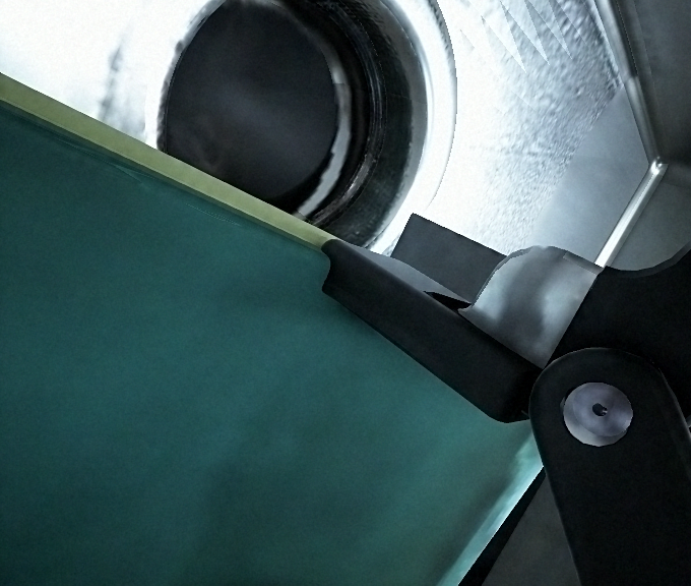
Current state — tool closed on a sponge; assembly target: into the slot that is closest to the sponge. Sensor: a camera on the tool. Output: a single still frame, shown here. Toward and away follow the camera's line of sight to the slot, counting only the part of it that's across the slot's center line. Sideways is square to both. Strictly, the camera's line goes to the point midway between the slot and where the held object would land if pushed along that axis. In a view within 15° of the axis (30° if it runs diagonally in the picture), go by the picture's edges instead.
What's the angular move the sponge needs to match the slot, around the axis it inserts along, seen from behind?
4 degrees counterclockwise
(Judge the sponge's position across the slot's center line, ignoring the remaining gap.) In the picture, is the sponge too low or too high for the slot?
It's too high in the picture.
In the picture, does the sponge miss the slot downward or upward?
It misses upward in the picture.
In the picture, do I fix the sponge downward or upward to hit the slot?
Fix it downward in the picture.
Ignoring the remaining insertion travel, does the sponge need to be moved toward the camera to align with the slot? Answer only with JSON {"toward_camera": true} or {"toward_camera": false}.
{"toward_camera": false}
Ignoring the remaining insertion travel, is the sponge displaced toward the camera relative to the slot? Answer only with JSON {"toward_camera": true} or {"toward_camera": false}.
{"toward_camera": true}
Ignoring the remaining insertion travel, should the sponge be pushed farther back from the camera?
Yes.
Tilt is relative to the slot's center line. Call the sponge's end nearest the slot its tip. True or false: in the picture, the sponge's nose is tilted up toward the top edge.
False
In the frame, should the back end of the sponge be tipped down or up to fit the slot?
down
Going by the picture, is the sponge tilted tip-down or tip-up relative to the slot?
tip-down
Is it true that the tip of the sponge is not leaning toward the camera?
No
